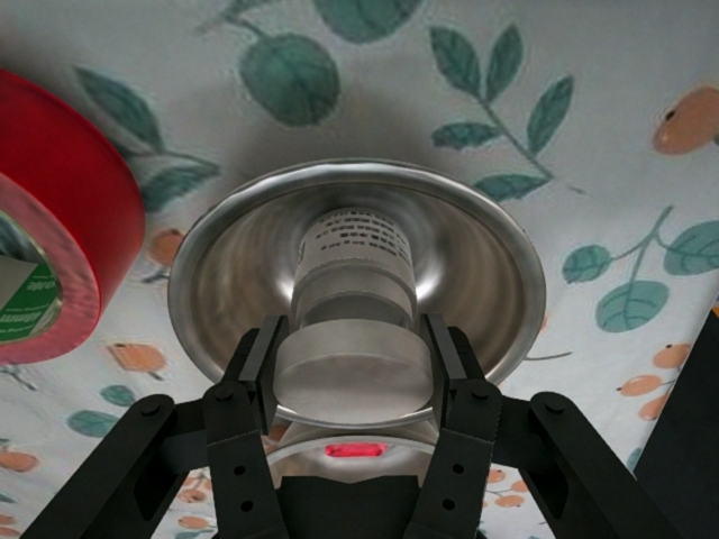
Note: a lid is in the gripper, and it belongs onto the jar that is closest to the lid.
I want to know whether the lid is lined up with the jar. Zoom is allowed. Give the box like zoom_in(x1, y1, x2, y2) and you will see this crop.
zoom_in(210, 190, 460, 440)
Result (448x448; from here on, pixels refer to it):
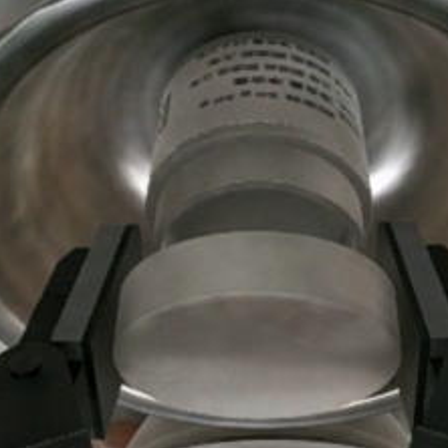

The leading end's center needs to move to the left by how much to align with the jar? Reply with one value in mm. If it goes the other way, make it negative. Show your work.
Leading end at [257, 304], jar at [258, 259]
Gap along the axis ≈ 12.9 mm
Pushed straight on, it lands at [258, 253]
Its miss has a component of 0.5 px to the left
Scale that way ≈ 5.03 px/mm
Offset = 0.5 / 5.03 = 0.1 mm
Answer: -0.1

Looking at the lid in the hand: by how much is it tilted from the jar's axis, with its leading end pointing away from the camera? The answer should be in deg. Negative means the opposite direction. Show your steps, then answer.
Leading end at [257, 304]
10 mm back along its center line: [257, 354]
If it were straight, that would be at [257, 349]
The difference has a component of 6.5 px further from the camera
At about 3.39 px/mm, that's 6.5 / 3.39 = 1.9 mm
Its rear end leans asin(1.9 / 10) = 11° that way, so its leading end points nearer to the camera
Answer: -11

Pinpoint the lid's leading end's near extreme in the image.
[258, 230]

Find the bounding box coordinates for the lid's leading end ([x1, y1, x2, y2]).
[120, 230, 394, 362]

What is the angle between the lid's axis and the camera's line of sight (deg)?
62

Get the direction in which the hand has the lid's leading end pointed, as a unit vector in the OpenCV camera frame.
[0.00, -0.78, 0.63]
